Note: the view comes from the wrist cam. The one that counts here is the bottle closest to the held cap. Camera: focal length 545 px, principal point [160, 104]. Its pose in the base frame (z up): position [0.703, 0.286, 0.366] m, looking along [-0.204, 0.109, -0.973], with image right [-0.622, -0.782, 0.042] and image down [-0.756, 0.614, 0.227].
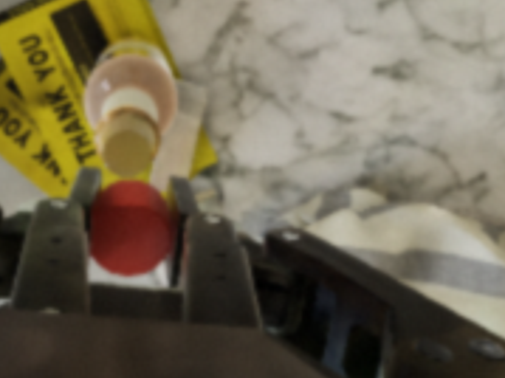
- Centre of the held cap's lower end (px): [130, 213]
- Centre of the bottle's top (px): [126, 154]
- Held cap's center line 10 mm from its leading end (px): [129, 232]
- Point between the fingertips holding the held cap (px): [131, 199]
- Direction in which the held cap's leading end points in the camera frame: [-0.03, -0.35, 0.93]
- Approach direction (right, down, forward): [-0.04, -0.23, 0.97]
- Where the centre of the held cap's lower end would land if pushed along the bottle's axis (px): [131, 172]
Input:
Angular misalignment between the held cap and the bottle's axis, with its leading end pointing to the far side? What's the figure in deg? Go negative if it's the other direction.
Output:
-8
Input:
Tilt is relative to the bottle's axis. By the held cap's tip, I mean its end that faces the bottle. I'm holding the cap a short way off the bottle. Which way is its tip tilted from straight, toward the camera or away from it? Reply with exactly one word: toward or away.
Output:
toward
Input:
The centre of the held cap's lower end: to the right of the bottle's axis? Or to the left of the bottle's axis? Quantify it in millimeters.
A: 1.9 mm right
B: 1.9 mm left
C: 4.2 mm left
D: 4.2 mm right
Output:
A
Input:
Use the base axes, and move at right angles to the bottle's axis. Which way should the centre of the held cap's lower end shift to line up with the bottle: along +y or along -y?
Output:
-y
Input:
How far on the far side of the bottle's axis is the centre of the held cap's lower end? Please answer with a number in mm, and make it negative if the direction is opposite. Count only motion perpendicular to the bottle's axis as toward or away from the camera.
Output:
+7.1
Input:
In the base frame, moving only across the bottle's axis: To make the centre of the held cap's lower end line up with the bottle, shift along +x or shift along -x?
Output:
+x
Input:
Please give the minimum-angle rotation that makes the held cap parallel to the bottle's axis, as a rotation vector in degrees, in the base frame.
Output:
[5, 5, 0]
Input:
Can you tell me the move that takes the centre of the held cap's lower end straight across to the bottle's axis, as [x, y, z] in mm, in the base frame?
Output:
[6.6, -3.2, 0.0]
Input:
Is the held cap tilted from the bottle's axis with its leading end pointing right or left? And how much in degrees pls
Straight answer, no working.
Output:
0°
